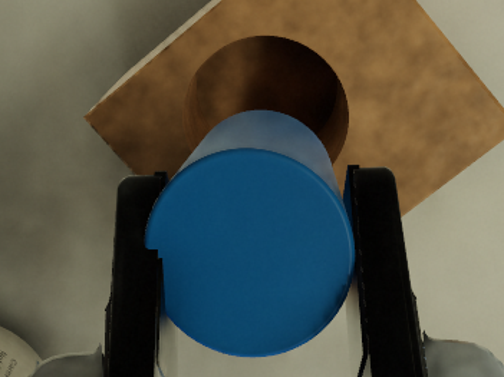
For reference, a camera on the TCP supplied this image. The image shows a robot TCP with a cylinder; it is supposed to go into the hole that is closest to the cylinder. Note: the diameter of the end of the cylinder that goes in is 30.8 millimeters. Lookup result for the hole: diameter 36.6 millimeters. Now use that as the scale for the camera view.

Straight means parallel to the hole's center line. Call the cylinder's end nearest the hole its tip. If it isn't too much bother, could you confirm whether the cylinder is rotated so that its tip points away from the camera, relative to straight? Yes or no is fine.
Yes

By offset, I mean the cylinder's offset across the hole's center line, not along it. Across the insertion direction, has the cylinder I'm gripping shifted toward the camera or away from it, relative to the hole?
It has shifted away from the camera.
